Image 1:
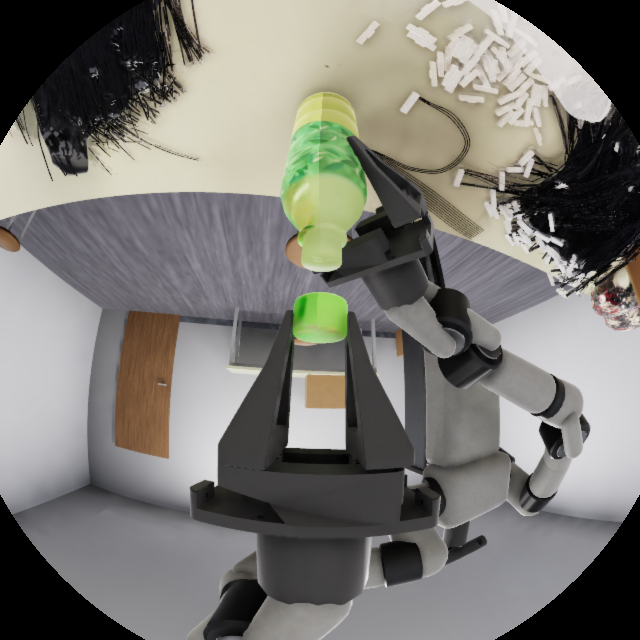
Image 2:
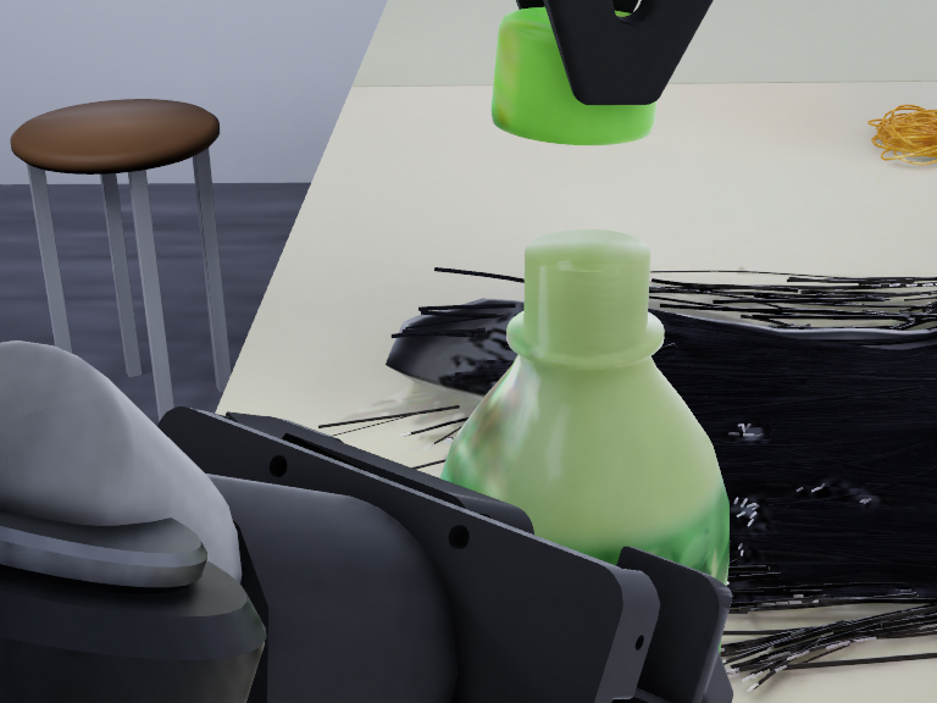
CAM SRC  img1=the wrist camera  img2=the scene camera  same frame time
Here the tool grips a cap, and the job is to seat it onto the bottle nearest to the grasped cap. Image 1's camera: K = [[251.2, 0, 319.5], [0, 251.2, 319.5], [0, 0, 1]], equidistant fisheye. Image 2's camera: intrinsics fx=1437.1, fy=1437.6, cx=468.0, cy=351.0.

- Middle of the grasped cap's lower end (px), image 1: x=320, y=304
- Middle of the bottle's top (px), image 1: x=321, y=262
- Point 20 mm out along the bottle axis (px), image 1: x=321, y=293
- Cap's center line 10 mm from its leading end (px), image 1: x=320, y=320
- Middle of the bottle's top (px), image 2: x=587, y=250
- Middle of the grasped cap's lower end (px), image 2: x=572, y=123
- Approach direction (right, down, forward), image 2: [0.02, 0.90, 0.43]
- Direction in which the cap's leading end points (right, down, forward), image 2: [-0.04, 0.91, 0.41]
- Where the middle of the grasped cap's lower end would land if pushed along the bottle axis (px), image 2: x=570, y=251
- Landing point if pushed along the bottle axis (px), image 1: x=321, y=265

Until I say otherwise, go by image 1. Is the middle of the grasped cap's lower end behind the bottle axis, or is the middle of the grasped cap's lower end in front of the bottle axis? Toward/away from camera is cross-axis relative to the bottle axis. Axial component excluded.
Behind

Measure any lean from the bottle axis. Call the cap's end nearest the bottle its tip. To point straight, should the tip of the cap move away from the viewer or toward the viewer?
toward

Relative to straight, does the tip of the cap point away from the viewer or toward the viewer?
away

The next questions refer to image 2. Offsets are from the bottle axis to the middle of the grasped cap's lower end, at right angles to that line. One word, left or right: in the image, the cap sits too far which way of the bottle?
left

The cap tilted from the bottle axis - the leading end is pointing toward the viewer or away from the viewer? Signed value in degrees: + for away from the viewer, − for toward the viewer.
-2

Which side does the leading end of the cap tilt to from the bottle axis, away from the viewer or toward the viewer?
Toward
